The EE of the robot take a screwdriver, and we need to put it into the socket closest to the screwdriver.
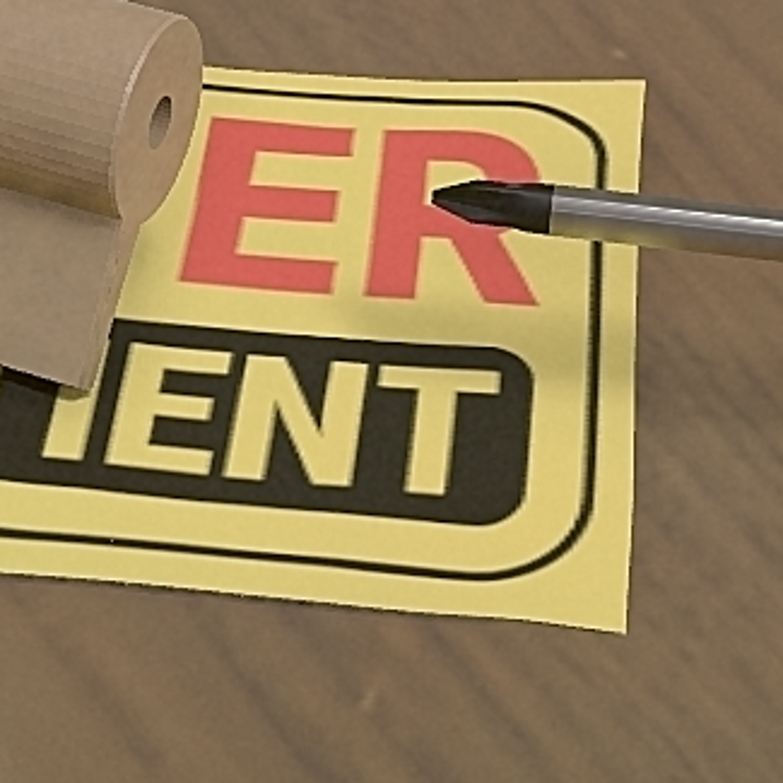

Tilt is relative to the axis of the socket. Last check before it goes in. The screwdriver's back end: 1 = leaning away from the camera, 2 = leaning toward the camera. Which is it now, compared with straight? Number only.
1

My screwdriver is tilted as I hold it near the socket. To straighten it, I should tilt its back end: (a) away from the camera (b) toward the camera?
b

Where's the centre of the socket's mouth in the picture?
(160, 122)

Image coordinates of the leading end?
(432, 196)

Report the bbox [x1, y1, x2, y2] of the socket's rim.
[148, 95, 171, 149]

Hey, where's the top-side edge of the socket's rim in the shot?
(167, 95)

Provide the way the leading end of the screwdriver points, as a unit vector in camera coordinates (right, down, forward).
[-0.99, -0.11, 0.10]

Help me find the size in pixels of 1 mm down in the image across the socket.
8.4

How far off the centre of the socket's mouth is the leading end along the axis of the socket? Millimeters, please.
34.7 mm

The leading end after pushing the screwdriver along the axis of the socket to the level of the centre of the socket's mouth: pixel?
(159, 122)
